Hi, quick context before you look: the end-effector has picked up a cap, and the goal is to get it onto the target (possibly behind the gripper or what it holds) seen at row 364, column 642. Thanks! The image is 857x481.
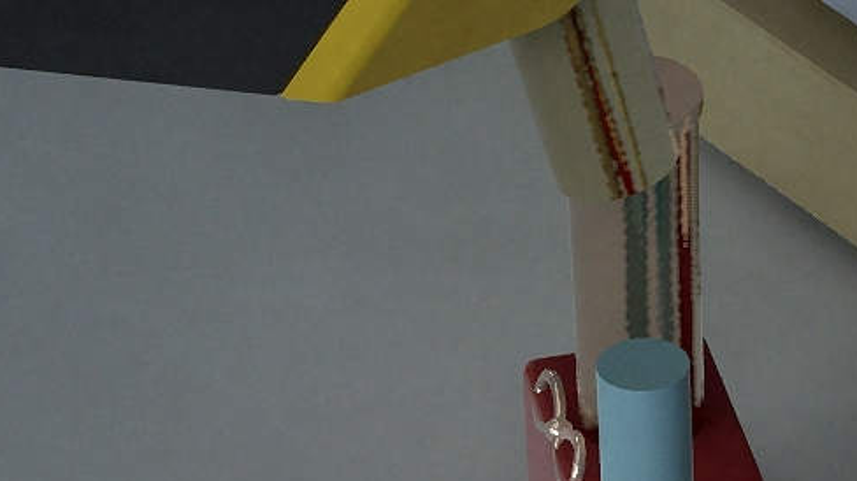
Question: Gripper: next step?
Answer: Swing the cap's rear end 13 deg to the right, pivoting on its bottom. Shift the cap 0.0018 m to the right and 0.0052 m away from the viewer. Then push it straight on.
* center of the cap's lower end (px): (616, 162)
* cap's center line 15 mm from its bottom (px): (576, 35)
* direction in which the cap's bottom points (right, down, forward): [0.26, 0.77, 0.59]
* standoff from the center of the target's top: 0.0272 m
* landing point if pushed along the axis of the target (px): (625, 395)
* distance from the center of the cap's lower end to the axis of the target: 0.0055 m
